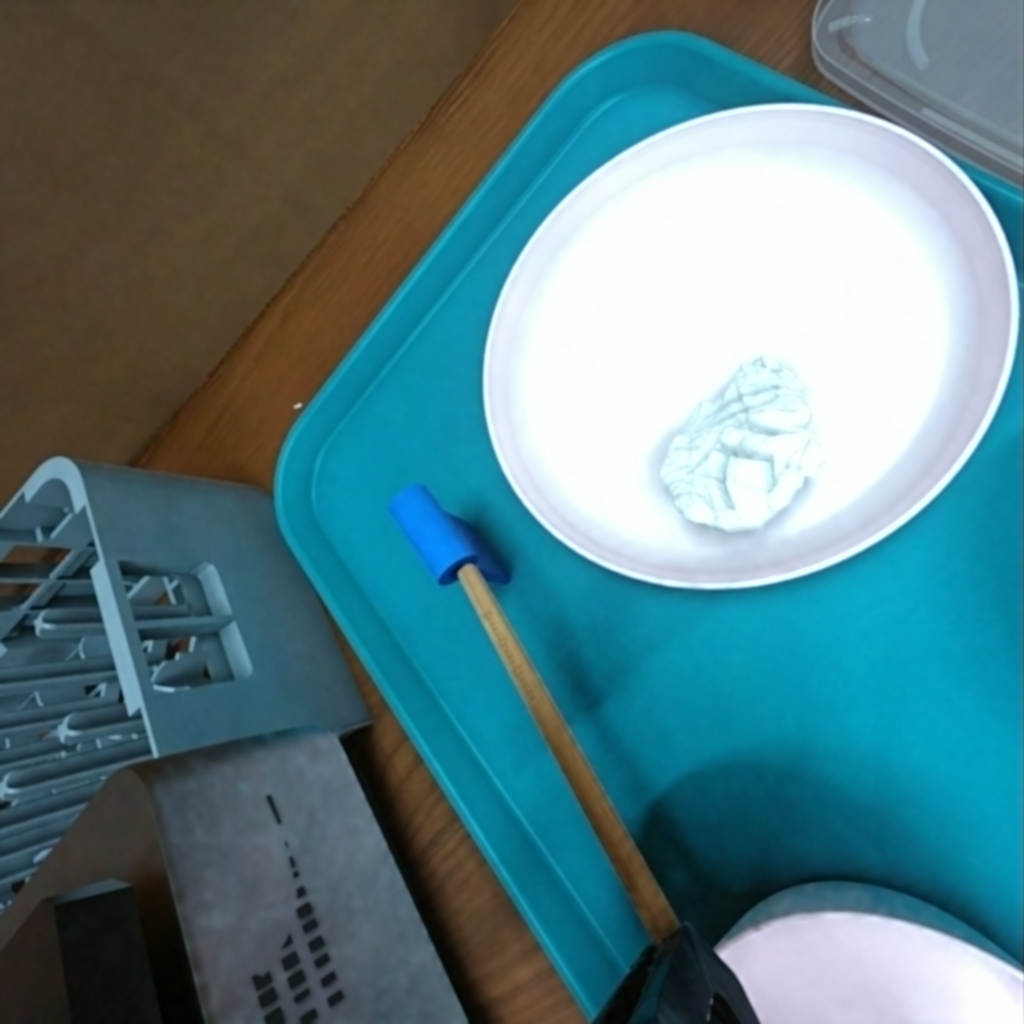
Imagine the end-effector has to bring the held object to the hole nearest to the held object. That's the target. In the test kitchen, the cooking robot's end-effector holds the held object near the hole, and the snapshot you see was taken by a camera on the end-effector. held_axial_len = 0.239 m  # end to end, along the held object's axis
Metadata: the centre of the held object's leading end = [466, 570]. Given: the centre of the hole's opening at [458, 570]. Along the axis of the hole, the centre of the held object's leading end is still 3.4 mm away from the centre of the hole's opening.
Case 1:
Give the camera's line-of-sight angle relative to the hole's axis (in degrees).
69°

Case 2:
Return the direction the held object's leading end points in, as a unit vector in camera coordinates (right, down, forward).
[-0.43, -0.62, 0.65]

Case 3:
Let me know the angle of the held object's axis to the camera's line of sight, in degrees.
52°

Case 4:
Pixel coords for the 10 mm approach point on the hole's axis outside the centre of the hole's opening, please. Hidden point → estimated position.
[473, 591]

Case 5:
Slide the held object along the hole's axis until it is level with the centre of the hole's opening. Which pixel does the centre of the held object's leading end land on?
[461, 562]

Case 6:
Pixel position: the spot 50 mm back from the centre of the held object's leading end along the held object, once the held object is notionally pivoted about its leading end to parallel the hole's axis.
[549, 685]

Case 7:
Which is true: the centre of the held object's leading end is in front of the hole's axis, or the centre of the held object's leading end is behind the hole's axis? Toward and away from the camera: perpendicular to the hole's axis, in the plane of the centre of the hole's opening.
in front

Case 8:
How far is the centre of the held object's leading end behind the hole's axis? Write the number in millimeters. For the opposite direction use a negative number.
-4.4

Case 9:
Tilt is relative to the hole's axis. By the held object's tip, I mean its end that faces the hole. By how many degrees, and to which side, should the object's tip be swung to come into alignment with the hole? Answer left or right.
6 degrees, left

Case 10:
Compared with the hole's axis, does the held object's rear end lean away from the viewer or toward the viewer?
toward

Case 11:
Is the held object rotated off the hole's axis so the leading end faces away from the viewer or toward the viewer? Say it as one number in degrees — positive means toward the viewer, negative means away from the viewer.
-17

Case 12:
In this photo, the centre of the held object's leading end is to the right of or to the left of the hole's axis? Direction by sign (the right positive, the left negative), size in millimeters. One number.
2.6

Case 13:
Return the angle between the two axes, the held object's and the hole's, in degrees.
18°
